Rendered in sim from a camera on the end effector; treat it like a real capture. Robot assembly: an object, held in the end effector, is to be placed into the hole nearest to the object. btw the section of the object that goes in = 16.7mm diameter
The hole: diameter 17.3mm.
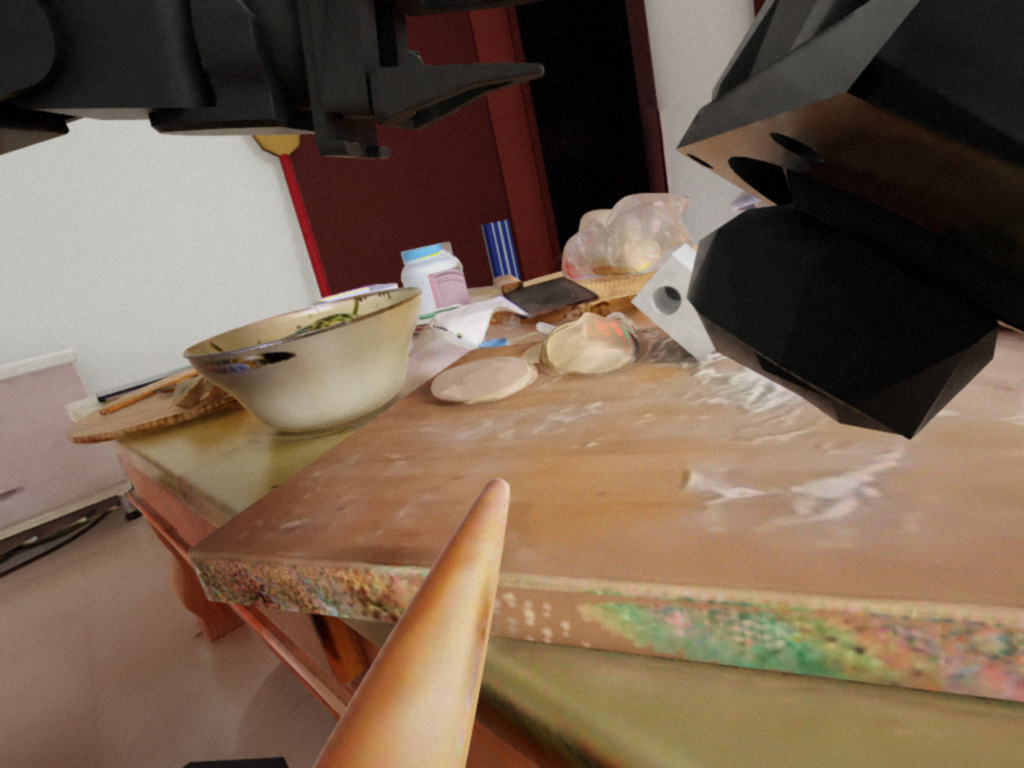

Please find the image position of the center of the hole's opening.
(666, 300)

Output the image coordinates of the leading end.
(500, 482)

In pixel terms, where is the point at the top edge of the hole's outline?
(667, 286)

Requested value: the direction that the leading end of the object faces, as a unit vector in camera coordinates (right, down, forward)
[0.24, -0.52, 0.82]

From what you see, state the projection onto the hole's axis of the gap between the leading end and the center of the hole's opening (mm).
213.3

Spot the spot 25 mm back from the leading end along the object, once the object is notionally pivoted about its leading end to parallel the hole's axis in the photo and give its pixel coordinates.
(448, 539)

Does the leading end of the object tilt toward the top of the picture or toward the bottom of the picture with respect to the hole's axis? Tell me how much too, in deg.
9° up

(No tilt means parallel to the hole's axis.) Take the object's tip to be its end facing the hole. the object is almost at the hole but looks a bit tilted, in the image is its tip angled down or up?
its tip is angled up.

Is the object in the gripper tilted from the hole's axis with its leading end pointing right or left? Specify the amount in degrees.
12° left

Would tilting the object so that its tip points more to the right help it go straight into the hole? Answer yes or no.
yes
